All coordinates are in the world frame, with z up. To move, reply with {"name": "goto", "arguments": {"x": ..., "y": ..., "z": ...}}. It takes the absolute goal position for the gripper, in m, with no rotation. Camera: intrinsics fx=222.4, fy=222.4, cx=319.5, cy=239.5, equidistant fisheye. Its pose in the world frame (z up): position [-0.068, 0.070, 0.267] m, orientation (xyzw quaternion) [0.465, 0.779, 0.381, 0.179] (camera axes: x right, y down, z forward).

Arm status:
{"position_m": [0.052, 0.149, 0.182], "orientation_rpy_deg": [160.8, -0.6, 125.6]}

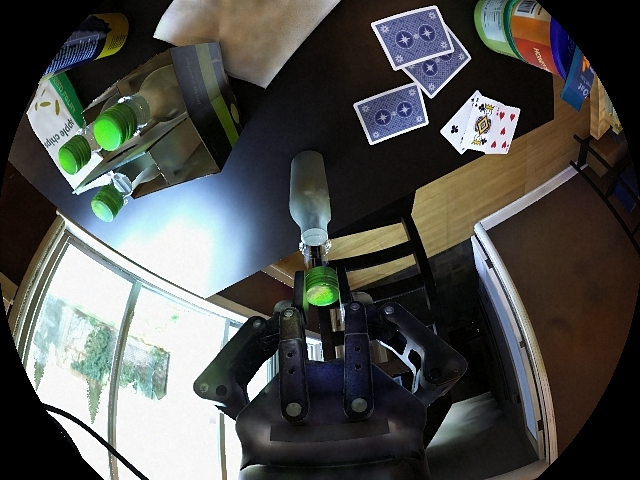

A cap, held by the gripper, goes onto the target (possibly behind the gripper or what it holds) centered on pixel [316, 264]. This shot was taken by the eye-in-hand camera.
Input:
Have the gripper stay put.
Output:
{"name": "goto", "arguments": {"x": 0.052, "y": 0.149, "z": 0.182}}
